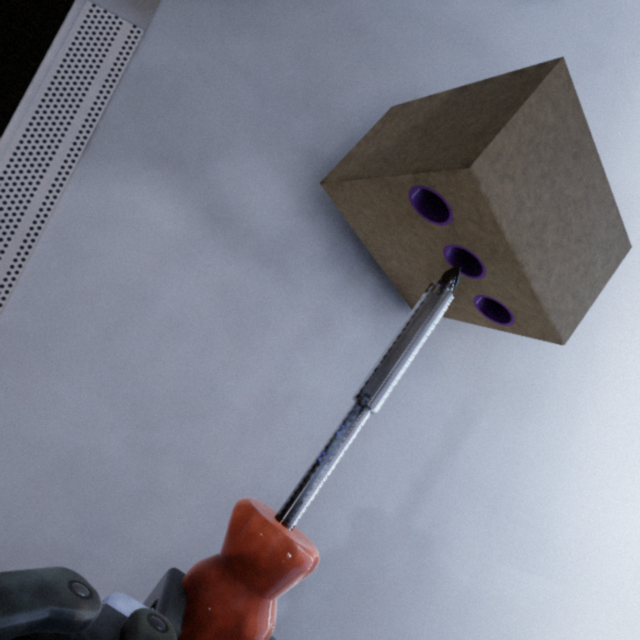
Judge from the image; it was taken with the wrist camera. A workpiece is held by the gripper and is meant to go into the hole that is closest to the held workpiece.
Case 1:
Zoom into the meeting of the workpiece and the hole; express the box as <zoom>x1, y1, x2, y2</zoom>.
<zoom>370, 210, 500, 340</zoom>
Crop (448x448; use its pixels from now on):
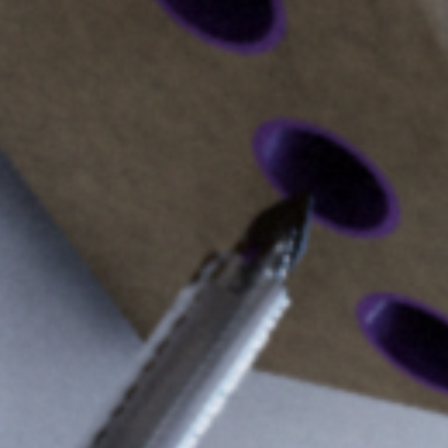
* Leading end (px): [308, 192]
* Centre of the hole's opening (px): [324, 179]
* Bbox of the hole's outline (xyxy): [263, 128, 388, 229]
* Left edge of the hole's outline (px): [266, 137]
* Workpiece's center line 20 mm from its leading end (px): [201, 349]
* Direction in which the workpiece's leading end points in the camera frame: [0.58, -0.79, 0.21]
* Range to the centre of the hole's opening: 18.5 cm
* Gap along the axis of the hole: 5 mm
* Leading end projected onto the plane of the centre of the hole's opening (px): [337, 155]
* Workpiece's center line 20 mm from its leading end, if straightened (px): [191, 339]
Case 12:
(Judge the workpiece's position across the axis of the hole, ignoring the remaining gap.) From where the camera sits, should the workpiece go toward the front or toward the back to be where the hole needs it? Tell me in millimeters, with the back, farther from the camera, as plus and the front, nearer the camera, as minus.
+5 mm
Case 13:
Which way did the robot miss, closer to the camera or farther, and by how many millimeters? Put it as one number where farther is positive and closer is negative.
-5 mm
